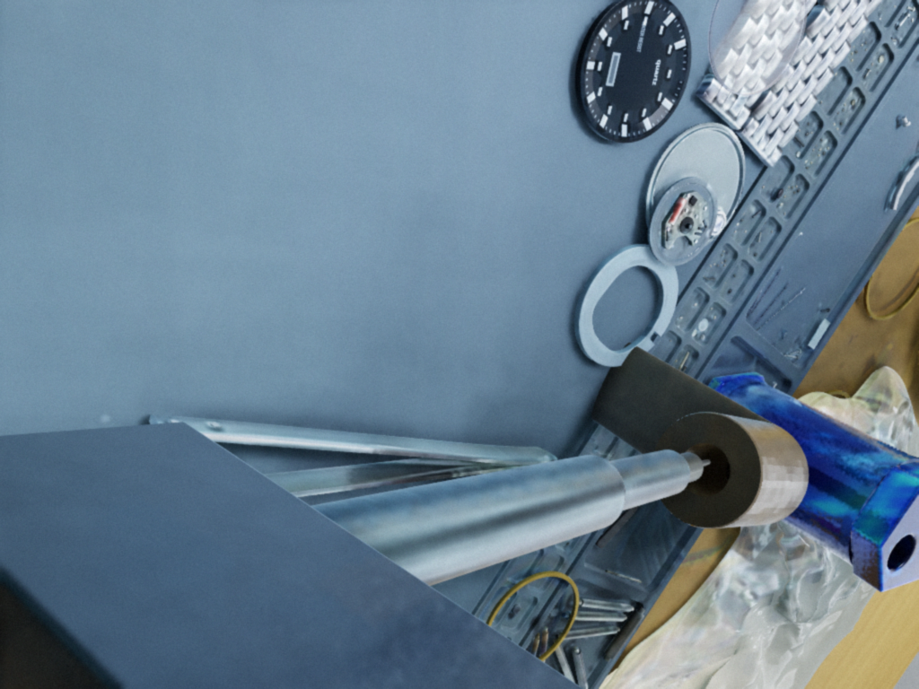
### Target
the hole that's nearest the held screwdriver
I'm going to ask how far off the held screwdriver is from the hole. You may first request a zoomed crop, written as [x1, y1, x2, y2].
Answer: [610, 360, 800, 550]
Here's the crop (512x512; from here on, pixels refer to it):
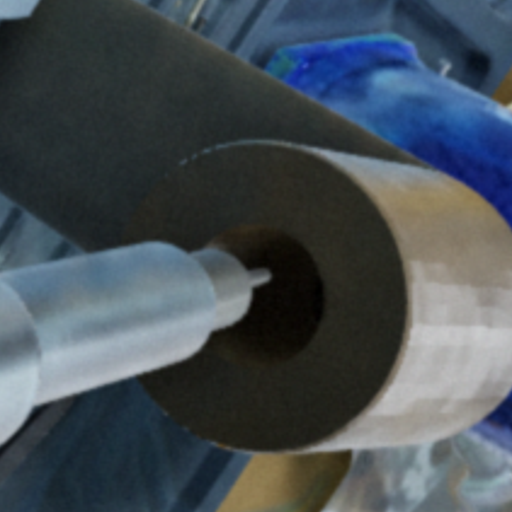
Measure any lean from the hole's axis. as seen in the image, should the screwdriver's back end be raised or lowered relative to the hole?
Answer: it should be raised.
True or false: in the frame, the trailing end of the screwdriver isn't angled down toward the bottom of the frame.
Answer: False
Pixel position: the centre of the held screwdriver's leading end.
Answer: [264, 275]
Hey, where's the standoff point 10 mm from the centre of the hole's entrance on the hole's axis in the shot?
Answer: [197, 292]
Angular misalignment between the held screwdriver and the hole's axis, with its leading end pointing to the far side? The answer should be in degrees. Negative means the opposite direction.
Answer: +2
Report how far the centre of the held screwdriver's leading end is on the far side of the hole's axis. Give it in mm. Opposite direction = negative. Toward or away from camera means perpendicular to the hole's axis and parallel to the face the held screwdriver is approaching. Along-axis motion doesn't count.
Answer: -3.7
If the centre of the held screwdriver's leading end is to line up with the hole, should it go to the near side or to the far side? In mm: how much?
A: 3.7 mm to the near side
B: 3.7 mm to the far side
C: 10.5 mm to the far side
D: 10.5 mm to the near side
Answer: B
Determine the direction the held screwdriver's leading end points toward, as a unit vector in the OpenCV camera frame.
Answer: [0.59, 0.01, 0.81]
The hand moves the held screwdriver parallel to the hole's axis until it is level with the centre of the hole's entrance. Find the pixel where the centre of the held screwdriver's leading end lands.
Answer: [304, 278]
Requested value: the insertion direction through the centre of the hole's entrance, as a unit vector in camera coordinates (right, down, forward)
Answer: [0.61, 0.13, 0.79]
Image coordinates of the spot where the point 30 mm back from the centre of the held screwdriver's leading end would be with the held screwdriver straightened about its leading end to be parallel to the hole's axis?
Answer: [68, 261]
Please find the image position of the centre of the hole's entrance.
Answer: [254, 295]
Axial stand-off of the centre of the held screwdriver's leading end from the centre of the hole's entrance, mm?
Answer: 7.2 mm
